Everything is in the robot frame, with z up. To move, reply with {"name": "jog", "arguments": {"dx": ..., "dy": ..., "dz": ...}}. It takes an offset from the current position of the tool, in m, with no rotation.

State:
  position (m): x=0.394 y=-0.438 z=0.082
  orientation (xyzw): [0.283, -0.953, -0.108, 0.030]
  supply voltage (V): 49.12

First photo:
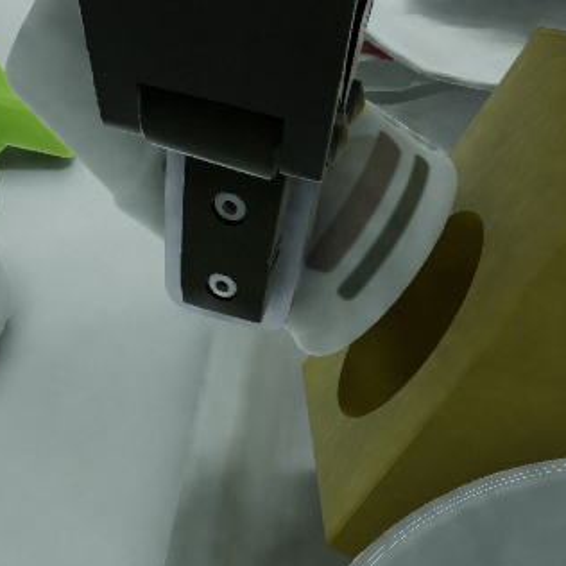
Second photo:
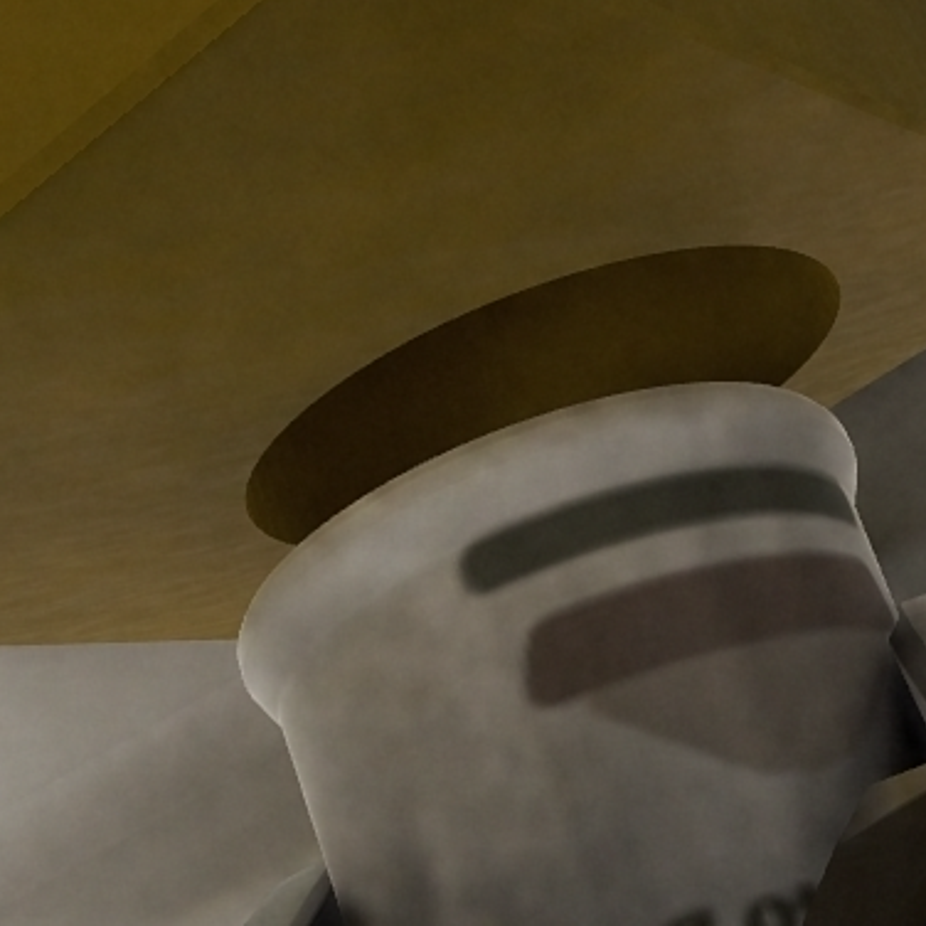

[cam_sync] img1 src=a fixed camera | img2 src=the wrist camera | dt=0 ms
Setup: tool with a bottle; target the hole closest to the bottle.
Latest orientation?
[0.283, -0.953, -0.108, 0.030]

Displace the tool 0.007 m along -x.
{"name": "jog", "arguments": {"dx": -0.007, "dy": 0.000, "dz": 0.000}}
